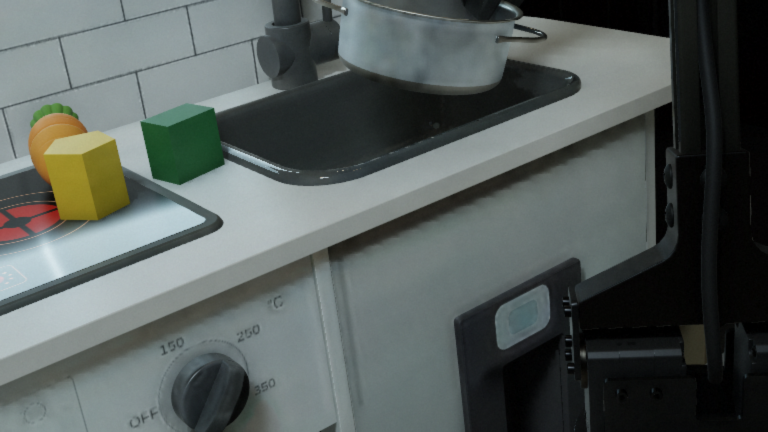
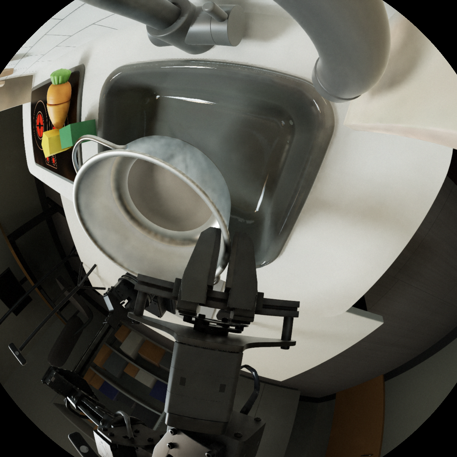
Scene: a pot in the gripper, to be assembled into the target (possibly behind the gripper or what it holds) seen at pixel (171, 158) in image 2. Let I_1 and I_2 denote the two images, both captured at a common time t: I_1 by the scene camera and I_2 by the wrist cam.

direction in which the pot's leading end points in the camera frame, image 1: [-0.15, 0.92, 0.38]
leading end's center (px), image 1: (418,74)
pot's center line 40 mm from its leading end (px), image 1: (427,15)
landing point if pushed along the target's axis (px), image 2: (180,187)

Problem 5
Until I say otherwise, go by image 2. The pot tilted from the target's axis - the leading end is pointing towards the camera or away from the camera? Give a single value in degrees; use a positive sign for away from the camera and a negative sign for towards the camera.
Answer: 6

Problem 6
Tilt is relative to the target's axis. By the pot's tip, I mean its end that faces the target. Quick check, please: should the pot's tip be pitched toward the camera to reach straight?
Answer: Yes
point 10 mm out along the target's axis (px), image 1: (381,87)

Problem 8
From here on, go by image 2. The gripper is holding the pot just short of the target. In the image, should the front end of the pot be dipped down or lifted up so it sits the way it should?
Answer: down
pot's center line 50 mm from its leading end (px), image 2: (141,235)
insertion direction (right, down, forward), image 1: [0.12, 0.91, 0.40]
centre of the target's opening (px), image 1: (383,101)
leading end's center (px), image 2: (168,195)
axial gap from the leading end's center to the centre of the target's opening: 19.7 mm
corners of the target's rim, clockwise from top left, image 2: (104,73), (332,97), (261,271), (103,201)
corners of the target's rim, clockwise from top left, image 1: (182,125), (429,45), (586,77), (317,180)
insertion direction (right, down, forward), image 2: [0.32, -0.49, 0.81]
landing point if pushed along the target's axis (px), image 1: (421,102)
